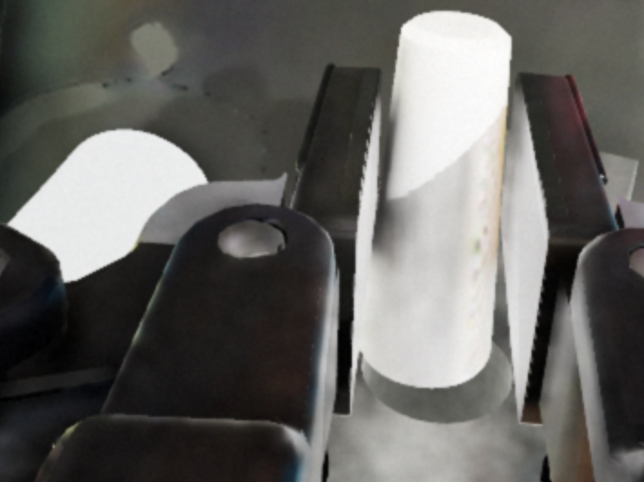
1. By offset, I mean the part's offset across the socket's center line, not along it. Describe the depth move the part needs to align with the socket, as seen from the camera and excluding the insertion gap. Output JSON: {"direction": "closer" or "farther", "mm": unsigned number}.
{"direction": "farther", "mm": 2.3}
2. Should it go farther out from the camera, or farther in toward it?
Farther out from the camera, 2.3 mm.
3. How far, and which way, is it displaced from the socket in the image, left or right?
2.1 mm left
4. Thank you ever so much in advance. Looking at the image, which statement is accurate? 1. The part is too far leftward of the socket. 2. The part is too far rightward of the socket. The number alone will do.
1
